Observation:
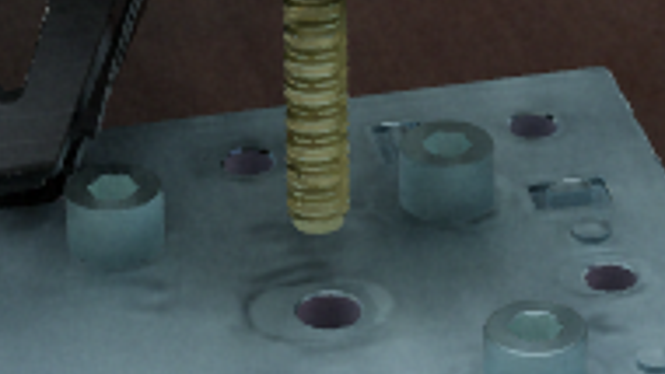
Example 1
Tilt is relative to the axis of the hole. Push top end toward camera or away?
toward
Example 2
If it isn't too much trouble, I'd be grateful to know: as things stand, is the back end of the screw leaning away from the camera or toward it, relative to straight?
Away
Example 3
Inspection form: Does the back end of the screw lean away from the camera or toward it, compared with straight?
The back end leans 6° away from the camera.
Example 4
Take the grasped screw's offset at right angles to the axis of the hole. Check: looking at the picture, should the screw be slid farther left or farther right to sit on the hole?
Farther right
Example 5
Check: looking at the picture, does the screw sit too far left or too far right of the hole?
Too far left
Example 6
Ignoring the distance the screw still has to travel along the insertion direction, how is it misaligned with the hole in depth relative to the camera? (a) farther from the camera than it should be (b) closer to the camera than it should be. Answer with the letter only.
a
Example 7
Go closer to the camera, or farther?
Closer.
